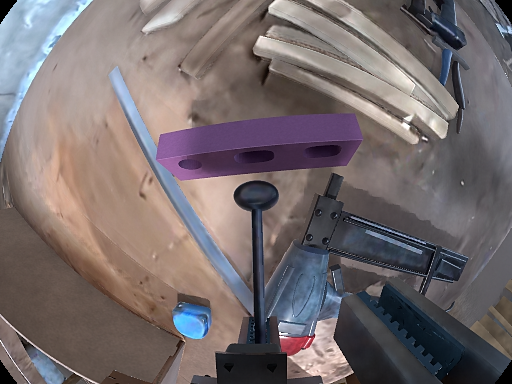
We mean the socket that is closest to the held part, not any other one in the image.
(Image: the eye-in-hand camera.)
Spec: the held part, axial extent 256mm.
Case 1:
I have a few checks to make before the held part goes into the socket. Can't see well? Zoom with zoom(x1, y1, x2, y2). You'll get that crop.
zoom(120, 90, 380, 350)
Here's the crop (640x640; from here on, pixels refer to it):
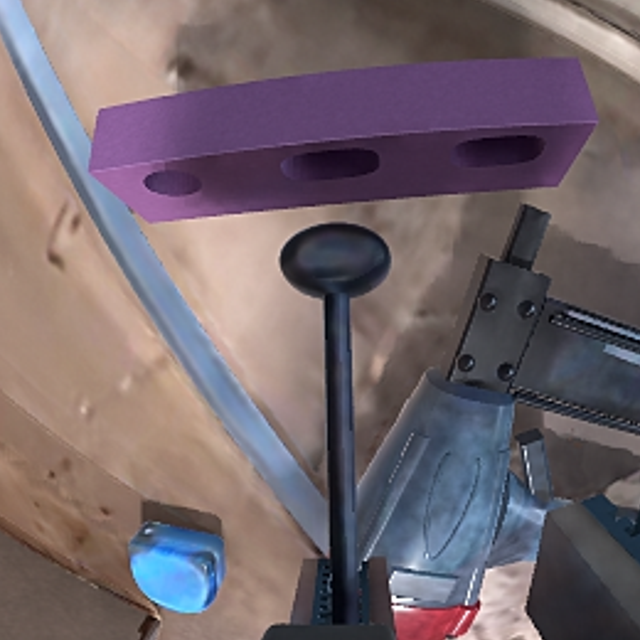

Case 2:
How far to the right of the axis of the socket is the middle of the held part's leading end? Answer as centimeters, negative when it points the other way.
0.00

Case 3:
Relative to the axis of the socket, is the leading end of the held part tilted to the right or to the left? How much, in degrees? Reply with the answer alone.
Right, 1 degree

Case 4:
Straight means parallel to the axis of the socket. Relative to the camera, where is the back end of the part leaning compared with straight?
Toward the camera

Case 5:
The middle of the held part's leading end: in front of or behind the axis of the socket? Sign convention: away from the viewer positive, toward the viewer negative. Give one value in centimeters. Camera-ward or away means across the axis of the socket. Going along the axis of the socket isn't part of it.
-1.28

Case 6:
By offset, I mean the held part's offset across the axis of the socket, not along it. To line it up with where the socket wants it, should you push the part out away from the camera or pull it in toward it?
Push out
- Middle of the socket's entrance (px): (330, 165)
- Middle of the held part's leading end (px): (333, 228)
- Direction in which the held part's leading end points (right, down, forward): [-0.02, -0.93, 0.37]
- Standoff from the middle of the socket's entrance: 3.20 cm
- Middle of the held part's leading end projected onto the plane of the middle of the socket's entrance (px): (329, 150)
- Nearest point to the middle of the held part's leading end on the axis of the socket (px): (334, 239)
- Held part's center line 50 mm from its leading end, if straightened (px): (341, 367)
